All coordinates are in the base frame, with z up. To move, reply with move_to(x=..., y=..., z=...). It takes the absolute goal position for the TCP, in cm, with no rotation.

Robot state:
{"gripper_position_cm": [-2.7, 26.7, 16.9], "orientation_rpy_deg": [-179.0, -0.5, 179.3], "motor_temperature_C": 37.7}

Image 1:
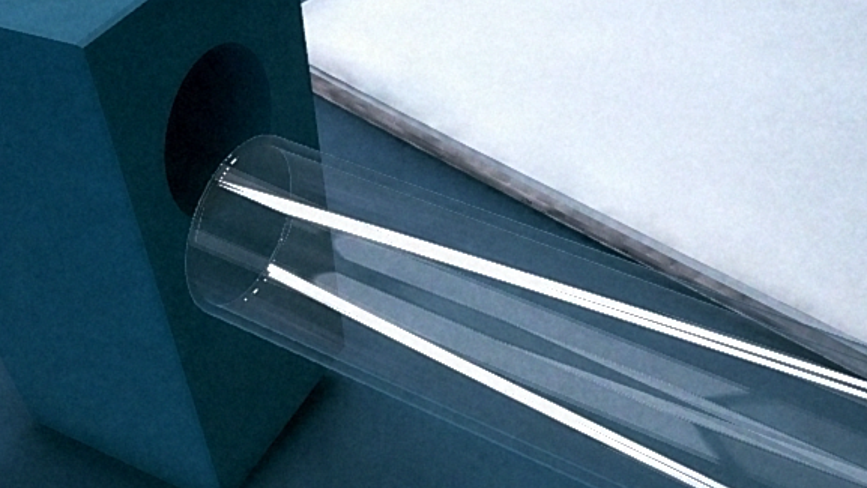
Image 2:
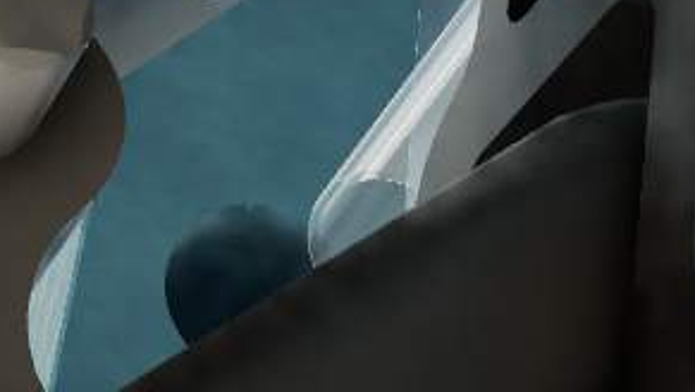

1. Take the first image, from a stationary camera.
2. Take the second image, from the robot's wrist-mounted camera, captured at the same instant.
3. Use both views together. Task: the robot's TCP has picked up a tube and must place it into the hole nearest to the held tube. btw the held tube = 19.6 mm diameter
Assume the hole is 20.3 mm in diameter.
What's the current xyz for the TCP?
[-2.7, 26.7, 16.9]
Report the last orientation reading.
[-179.0, -0.5, 179.3]
